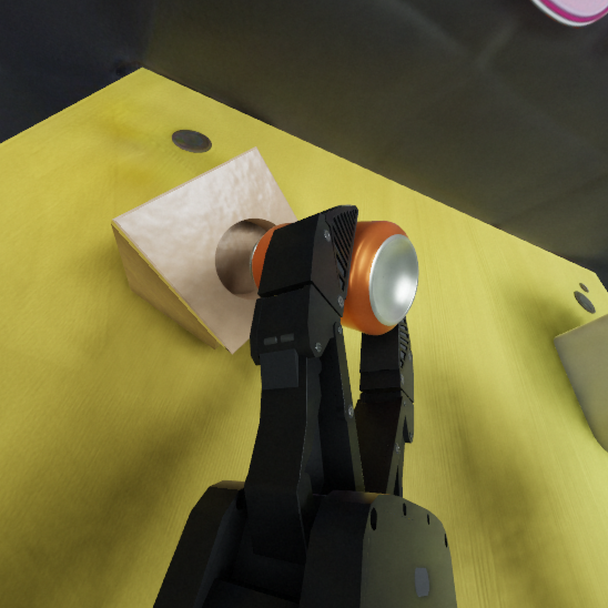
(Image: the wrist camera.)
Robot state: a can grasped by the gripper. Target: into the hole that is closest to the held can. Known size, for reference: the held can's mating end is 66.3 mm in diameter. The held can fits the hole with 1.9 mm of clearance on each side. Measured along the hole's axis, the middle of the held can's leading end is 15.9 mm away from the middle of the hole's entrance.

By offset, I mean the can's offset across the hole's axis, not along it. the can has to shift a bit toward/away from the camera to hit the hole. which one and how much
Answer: toward, 11 mm

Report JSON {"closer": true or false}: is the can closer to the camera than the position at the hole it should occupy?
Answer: {"closer": false}

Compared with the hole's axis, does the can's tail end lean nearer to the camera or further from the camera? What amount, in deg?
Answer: Further, 7°

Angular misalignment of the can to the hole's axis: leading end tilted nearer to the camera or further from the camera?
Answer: Nearer

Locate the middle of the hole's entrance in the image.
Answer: (257, 259)

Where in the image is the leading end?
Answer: (278, 262)

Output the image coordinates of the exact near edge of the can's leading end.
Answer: (249, 259)

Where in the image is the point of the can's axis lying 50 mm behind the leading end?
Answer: (318, 268)

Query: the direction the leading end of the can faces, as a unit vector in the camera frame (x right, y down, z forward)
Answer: [-0.72, -0.08, 0.68]

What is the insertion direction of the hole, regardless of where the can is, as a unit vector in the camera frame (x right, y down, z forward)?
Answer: [-0.64, -0.06, 0.76]

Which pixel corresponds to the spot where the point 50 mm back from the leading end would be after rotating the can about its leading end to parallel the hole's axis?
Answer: (312, 267)

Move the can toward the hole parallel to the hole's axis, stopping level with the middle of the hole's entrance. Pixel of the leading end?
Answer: (269, 261)
